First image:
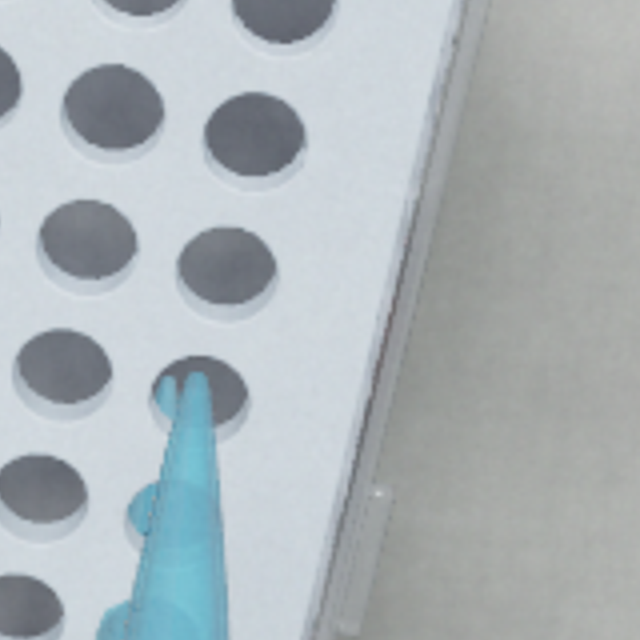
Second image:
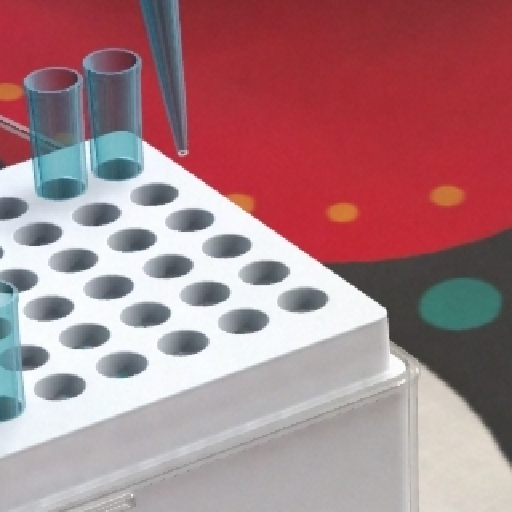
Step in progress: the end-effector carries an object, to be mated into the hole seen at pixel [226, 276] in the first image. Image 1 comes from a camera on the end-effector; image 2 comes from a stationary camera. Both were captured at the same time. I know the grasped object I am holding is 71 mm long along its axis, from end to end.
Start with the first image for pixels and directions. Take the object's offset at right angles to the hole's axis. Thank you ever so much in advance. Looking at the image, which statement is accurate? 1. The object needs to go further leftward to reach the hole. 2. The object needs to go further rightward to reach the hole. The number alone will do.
2
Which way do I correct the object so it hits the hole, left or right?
right
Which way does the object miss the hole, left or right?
left
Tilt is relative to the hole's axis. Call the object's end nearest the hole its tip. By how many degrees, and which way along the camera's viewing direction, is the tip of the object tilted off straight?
6° toward the camera
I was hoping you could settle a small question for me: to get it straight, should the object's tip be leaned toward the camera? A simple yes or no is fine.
No
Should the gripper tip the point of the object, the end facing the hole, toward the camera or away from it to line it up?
Away from it
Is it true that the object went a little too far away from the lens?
No
